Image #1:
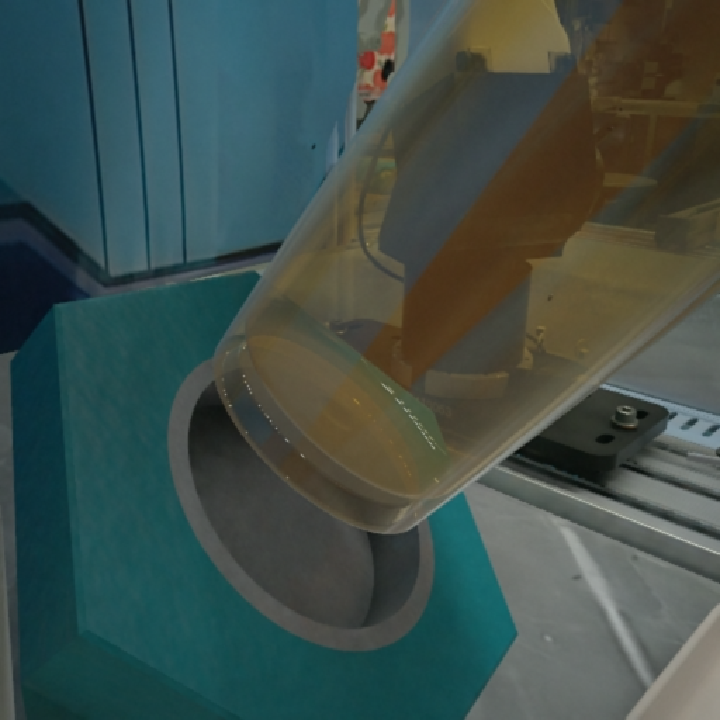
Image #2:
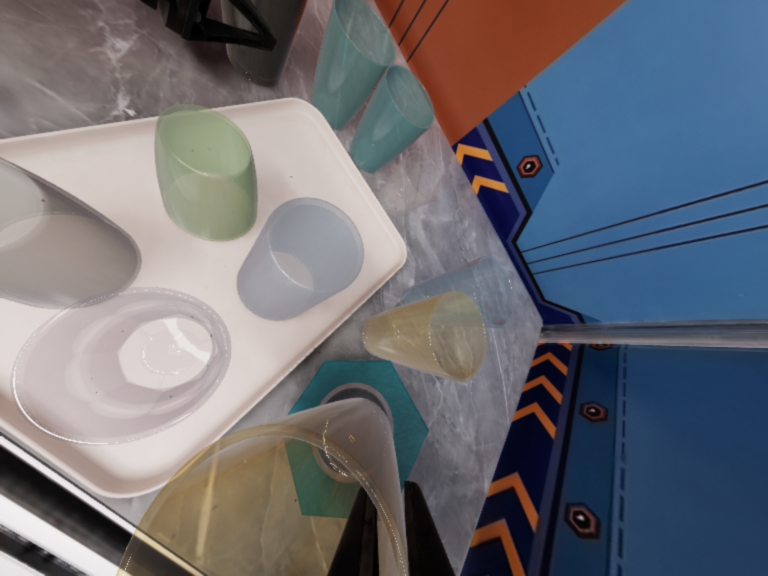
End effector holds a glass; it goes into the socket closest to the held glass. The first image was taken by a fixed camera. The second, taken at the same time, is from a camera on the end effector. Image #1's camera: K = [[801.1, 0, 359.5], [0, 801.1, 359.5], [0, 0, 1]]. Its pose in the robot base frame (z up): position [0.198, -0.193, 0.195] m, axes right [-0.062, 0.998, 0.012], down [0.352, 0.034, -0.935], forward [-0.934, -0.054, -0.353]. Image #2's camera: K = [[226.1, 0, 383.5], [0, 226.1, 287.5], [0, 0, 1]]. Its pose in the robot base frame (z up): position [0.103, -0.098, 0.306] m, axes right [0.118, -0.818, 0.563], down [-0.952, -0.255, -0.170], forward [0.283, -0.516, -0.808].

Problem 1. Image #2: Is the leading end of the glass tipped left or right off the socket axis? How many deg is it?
left, 1.1°
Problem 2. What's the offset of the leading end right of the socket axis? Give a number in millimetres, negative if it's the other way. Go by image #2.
7.3
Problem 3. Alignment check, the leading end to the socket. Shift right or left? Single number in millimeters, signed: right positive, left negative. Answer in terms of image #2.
-7.3
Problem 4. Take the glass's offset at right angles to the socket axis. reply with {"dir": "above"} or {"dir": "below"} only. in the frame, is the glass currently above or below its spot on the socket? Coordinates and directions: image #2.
{"dir": "below"}
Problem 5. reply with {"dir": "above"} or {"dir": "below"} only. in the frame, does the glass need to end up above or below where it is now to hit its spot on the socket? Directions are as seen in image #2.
{"dir": "above"}
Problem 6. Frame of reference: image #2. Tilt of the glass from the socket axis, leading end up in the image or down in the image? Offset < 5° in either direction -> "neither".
up
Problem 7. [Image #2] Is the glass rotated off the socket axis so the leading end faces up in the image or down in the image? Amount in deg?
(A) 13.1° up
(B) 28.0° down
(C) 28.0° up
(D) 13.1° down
A
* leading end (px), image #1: x=319, y=431
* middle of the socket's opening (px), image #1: x=314, y=486
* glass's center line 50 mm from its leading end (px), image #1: x=471, y=268
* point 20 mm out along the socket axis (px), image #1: x=371, y=441
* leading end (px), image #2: x=357, y=435
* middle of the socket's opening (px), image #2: x=351, y=427
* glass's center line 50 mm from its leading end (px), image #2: x=341, y=461
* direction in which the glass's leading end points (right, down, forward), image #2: [0.09, 0.30, 0.95]
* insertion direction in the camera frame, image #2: [0.11, 0.50, 0.86]
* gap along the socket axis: 9.6 mm
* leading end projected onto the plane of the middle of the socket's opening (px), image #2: x=359, y=435
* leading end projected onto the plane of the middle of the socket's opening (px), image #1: x=293, y=453
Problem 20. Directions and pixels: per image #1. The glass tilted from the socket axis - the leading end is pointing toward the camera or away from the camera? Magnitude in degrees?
toward, 11.4°
